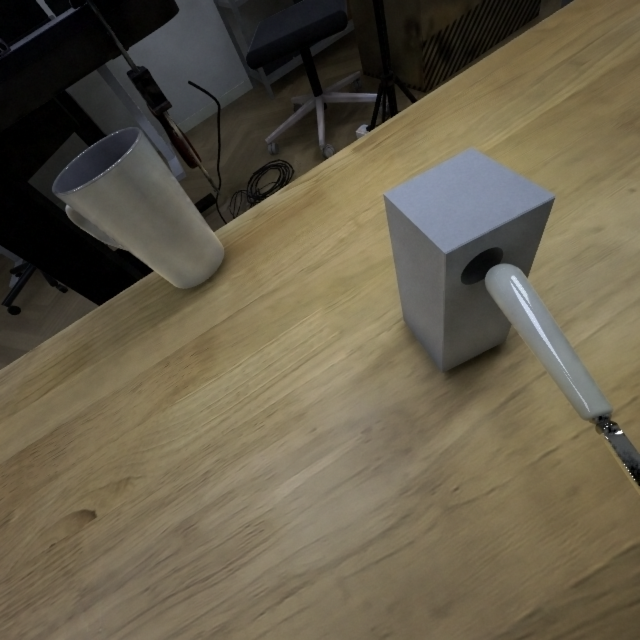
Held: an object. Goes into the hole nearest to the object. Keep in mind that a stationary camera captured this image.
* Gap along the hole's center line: 2 mm
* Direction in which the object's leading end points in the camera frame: [-0.18, -0.80, 0.57]
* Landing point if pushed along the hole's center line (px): (490, 264)

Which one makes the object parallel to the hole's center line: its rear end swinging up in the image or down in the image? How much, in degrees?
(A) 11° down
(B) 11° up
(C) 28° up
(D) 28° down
B

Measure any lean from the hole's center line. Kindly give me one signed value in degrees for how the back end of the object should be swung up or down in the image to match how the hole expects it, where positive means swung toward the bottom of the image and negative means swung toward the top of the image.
-11°
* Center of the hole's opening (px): (481, 266)

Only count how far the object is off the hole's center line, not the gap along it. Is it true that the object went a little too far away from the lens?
Yes

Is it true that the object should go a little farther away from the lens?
No
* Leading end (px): (495, 267)
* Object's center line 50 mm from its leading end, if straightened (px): (609, 367)

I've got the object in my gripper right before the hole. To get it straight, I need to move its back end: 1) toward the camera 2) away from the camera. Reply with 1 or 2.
2

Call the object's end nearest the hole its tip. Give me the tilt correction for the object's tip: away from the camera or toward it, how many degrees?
Toward the camera, 4°
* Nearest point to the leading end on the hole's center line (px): (485, 270)
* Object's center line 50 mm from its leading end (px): (575, 382)
